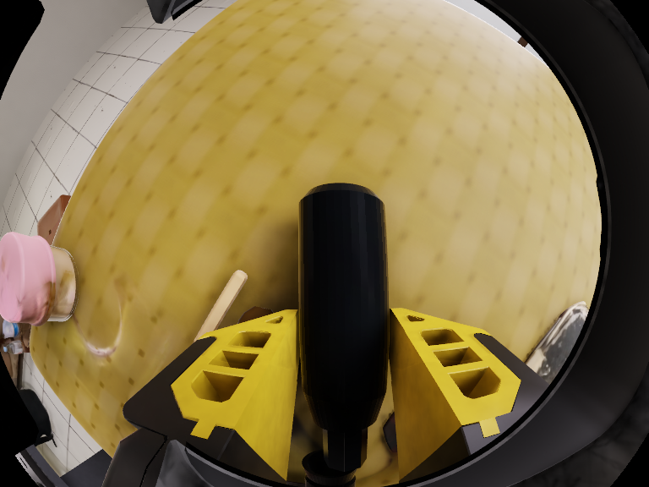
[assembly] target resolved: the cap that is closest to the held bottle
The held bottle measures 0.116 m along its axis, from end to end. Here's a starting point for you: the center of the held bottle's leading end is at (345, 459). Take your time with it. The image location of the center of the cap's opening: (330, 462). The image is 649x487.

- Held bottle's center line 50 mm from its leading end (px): (345, 360)
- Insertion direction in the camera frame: [0.00, 0.99, -0.15]
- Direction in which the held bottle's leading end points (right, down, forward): [0.02, 0.99, -0.15]
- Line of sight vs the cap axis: 50°
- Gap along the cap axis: 4.4 mm
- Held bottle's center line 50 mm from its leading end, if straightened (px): (348, 360)
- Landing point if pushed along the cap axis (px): (344, 465)
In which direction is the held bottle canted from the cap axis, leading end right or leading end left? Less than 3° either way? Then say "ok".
ok
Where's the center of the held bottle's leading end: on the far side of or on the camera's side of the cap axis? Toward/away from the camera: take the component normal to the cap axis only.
Camera's side
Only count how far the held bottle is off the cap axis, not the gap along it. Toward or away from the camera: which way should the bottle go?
Away from the camera
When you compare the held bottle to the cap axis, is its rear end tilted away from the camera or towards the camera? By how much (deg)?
0°
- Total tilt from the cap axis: 1°
